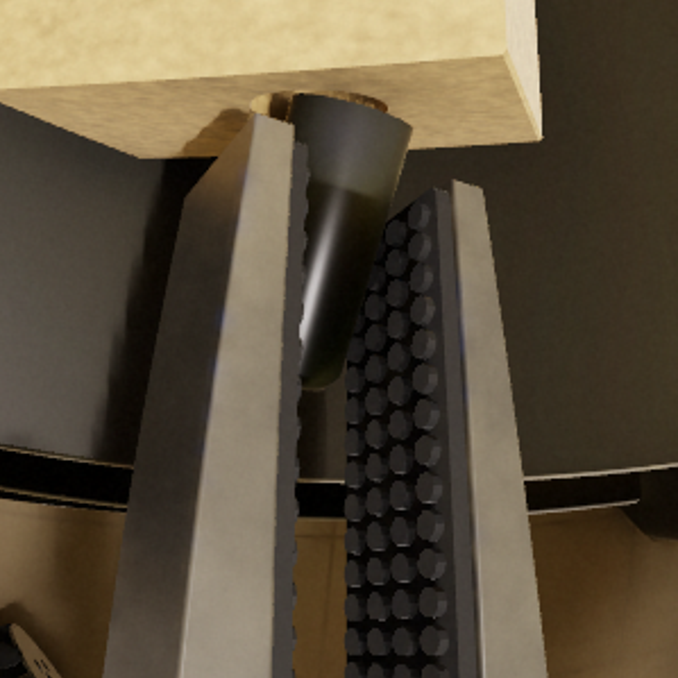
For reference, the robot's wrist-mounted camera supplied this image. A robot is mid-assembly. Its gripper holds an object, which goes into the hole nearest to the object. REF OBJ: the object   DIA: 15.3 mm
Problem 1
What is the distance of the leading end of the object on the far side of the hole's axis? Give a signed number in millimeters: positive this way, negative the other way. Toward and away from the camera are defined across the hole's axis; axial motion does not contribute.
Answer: -6
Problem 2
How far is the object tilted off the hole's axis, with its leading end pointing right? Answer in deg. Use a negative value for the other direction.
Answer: 14
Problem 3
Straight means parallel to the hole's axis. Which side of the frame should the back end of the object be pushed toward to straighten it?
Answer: Right
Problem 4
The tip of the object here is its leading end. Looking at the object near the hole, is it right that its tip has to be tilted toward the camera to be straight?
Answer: No
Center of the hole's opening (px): (318, 108)
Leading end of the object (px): (352, 113)
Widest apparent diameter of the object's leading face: 126 px
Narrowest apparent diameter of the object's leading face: 20 px
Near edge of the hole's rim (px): (317, 89)
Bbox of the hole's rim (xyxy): [248, 89, 387, 123]
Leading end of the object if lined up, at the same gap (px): (318, 124)
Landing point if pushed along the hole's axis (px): (352, 96)
